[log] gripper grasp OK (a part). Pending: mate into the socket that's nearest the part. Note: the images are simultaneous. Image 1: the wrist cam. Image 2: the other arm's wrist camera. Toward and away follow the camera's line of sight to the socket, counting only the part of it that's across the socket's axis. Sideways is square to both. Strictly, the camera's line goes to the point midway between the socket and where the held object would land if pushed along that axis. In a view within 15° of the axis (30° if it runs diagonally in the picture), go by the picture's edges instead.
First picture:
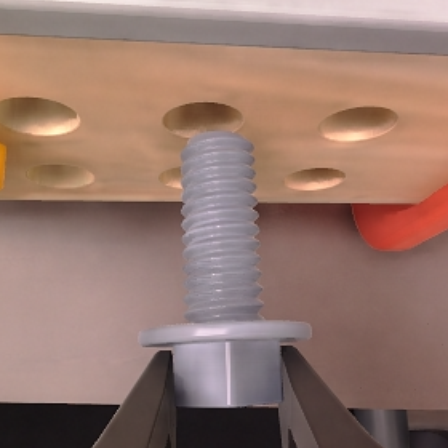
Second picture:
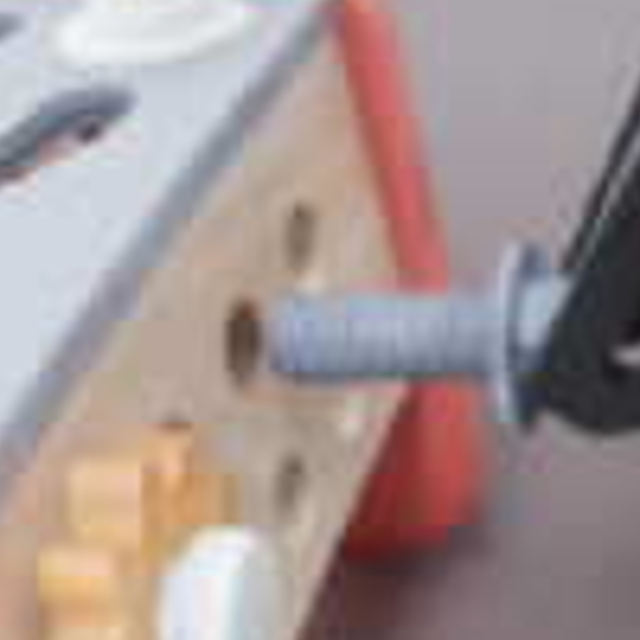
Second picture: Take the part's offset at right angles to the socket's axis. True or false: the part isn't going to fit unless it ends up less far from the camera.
True
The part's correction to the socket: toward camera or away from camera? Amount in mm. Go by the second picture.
Toward camera, 3.0 mm.
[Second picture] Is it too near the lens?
No
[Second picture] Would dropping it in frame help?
Yes
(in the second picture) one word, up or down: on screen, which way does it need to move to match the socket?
down
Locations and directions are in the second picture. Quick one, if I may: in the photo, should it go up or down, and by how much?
Down, 1.6 mm
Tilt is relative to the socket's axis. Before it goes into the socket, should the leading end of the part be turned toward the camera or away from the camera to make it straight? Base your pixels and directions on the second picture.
away
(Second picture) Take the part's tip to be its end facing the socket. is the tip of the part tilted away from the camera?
no
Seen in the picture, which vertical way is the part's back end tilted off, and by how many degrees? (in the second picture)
Down, 2°
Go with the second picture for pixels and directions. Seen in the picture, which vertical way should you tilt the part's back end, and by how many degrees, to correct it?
Up, 2°
